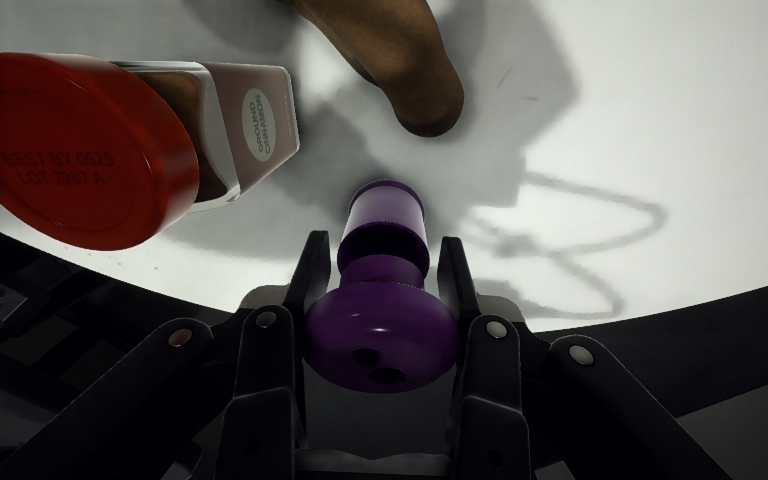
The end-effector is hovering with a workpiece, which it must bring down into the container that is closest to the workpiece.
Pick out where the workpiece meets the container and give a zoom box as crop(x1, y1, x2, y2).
crop(190, 100, 530, 440)
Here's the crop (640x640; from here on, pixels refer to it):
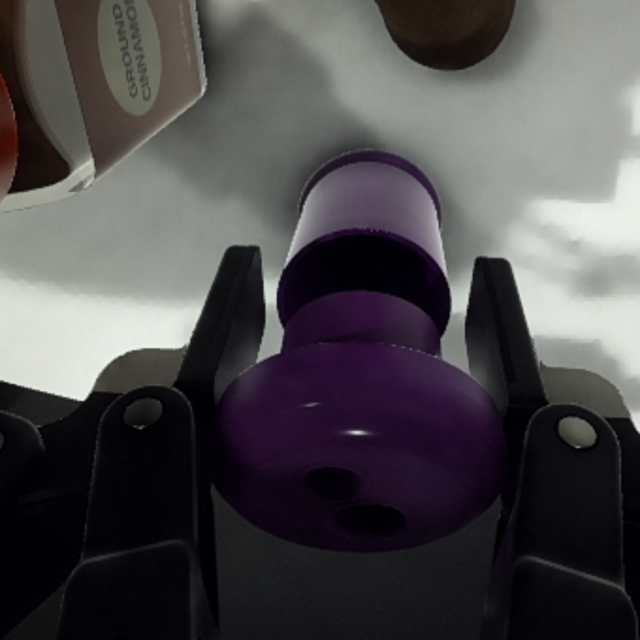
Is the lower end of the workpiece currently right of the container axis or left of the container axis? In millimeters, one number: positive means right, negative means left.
0.2
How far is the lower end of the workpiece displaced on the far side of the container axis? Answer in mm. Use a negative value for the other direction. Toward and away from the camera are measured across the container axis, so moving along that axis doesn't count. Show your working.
Leading end at (361, 346), container at (363, 307)
Gap along the axis ≈ 32.0 mm
Pushed straight in, it lands at (367, 263)
Its miss has a component of 44.6 px toward the camera
Scale that way ≈ 3.6 px/mm
Offset = 44.6 / 3.6 = 12.4 mm
Final answer: -12.4
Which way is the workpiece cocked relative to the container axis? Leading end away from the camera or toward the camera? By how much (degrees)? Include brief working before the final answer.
If it were straight, the workpiece would be seen about 37° from end-on
It's seen about 51° from end-on
Its back end leans 51 - 37 = 14° away from the camera, so its leading end points toward the camera
Final answer: toward, 14°
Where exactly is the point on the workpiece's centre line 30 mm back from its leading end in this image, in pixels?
(355, 506)
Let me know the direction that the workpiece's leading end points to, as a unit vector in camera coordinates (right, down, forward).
[0.03, -0.68, 0.74]
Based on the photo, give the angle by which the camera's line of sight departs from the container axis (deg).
33°
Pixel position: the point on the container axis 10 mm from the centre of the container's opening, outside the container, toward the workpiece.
(361, 331)
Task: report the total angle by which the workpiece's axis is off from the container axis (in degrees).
14°
